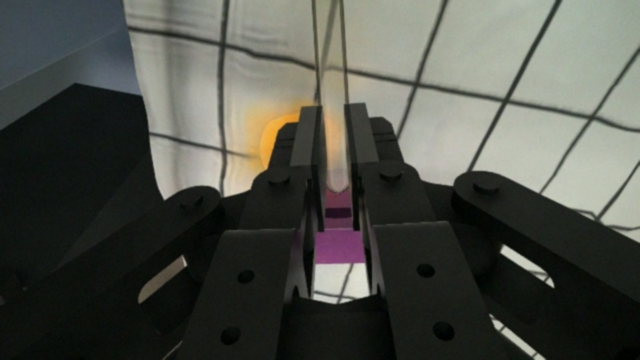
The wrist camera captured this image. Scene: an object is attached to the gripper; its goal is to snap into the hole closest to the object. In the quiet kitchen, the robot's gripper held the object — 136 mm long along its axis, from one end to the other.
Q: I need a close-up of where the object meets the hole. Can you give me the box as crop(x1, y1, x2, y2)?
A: crop(250, 80, 440, 270)
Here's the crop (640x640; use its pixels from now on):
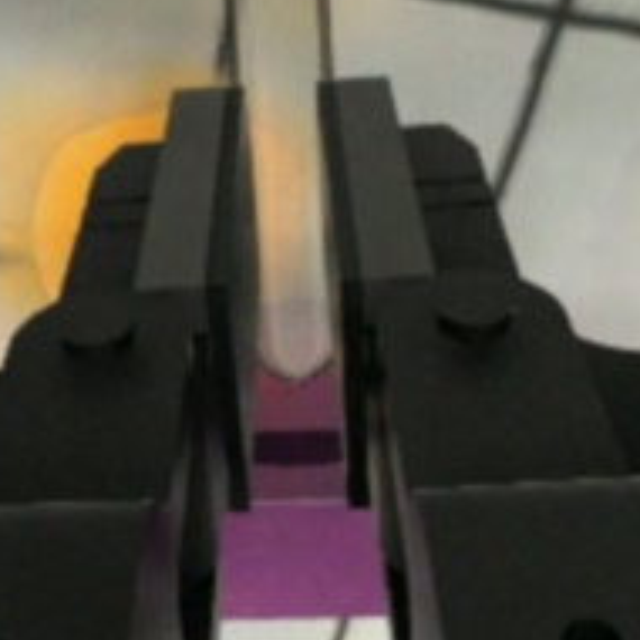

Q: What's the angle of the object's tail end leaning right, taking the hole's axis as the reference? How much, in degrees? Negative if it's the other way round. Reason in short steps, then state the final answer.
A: Leading end at (297, 381)
30 mm back along its center line: (282, 107)
If it were straight, that would be at (285, 130)
The difference has a component of 1.8 px left
At about 10.42 px/mm, that's 1.8 / 10.42 = 0.2 mm
Its tail end leans asin(0.2 / 30) = 0° that way
Final answer: 0

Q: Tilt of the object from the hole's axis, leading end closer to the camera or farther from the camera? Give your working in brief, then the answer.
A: If it were straight, the object would be seen about 52° from end-on
It's seen about 64° from end-on
Its tail end leans 64 - 52 = 12° farther from the camera, so its leading end points closer to the camera
Final answer: Closer

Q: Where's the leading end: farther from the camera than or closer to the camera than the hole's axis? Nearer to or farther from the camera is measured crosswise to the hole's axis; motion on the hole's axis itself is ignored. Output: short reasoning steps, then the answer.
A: Leading end at (297, 381), hole at (300, 447)
Gap along the axis ≈ 14.2 mm
Pushed straight in, it lands at (302, 478)
Its miss has a component of 30.2 px closer to the camera
Scale that way ≈ 5.77 px/mm
Offset = 30.2 / 5.77 = 5.2 mm
Final answer: Closer

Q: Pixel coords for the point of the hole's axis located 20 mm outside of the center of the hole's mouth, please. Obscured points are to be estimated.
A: (293, 310)

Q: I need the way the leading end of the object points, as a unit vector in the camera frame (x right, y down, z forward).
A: [0.07, 0.92, 0.40]
